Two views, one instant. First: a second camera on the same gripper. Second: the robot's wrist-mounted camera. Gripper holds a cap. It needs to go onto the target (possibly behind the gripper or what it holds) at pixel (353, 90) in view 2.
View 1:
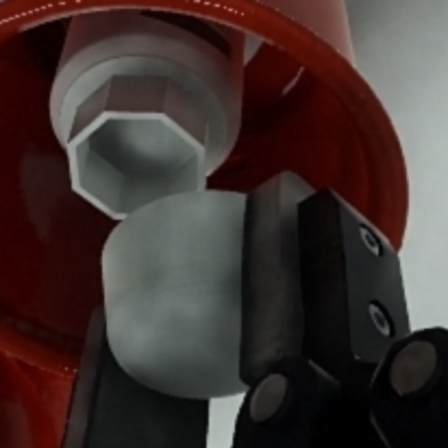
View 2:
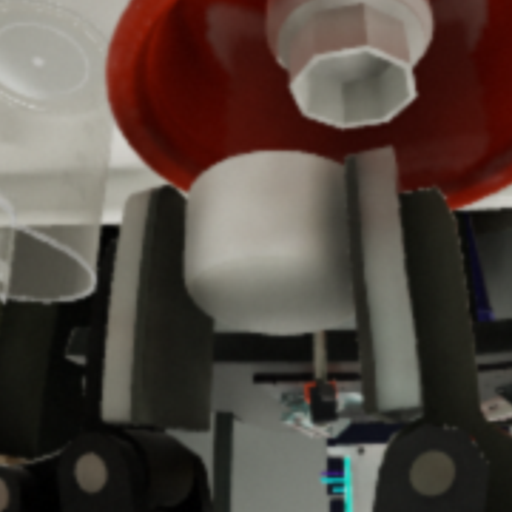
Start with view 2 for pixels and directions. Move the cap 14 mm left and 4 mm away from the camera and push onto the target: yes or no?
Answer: No. That move goes the wrong way. Tilt the cap's rear end 8° away from the camera, pivoting on its leading end. Shift the cap 14 mm right and 4 mm away from the camera. Then push it straight on.
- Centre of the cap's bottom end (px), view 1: (206,262)
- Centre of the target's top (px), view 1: (138,168)
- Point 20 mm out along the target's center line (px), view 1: (126,240)
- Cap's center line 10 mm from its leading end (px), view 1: (208,314)
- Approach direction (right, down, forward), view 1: [-0.02, -0.61, 0.79]
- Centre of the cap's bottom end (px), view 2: (281,214)
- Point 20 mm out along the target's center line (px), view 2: (359,175)
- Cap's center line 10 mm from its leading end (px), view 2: (279,265)
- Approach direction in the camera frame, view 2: [0.00, -0.87, 0.49]
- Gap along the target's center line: 29 mm
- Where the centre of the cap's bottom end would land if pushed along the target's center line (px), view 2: (284,80)
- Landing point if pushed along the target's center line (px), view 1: (213,151)
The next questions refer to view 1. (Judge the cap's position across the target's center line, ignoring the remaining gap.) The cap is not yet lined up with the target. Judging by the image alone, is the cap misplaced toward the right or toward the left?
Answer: Toward the right
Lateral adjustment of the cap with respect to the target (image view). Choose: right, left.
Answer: Left
